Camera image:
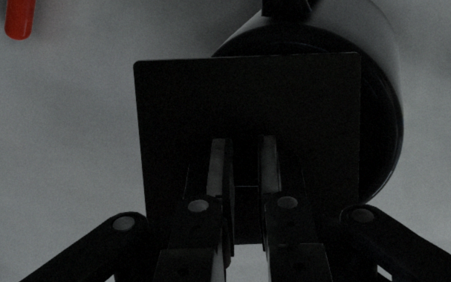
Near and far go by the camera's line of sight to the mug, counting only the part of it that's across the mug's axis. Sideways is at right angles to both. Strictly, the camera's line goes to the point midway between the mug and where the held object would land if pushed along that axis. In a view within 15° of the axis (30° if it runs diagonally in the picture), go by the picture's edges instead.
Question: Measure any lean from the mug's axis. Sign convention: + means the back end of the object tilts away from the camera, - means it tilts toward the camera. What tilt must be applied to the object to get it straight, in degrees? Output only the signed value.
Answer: +12
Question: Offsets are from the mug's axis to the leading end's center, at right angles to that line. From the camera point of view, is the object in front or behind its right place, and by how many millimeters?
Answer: Behind, 9 mm
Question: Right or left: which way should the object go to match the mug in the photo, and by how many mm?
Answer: Right, 9 mm
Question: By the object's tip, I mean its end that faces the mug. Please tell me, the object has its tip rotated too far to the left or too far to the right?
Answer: Too far to the left.
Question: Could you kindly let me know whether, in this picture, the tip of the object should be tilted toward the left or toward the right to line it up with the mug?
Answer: The tip should be tilted toward the right.
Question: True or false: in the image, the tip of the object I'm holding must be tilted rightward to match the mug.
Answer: True
